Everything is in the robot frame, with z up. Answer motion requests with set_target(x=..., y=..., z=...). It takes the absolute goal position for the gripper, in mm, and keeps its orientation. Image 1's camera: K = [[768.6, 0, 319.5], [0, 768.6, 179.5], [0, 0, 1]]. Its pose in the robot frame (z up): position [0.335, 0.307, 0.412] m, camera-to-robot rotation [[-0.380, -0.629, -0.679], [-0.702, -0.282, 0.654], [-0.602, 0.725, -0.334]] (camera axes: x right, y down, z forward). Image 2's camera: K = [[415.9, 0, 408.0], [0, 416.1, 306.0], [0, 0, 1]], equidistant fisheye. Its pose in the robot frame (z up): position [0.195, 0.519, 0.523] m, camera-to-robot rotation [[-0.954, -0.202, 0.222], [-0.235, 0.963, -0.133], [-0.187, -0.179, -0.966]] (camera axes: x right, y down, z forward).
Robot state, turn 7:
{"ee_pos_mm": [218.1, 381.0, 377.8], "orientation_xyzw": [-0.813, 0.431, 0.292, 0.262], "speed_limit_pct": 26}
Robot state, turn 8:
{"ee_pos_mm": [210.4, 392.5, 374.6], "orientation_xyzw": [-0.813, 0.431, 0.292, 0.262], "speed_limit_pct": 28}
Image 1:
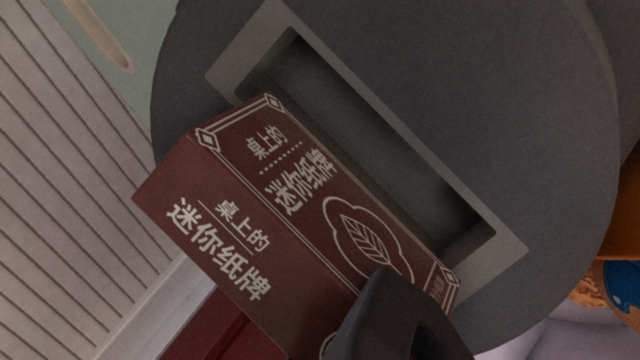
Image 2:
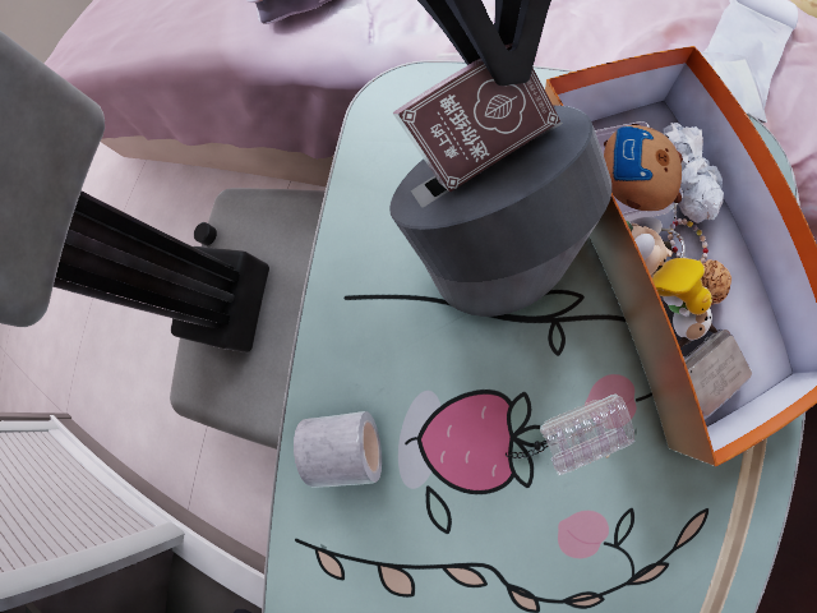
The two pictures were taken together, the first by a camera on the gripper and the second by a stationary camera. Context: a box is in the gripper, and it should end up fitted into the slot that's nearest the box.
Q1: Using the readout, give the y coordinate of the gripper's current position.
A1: 392.5 mm
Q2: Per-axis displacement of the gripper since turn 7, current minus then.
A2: [-7.7, 11.5, -3.2]
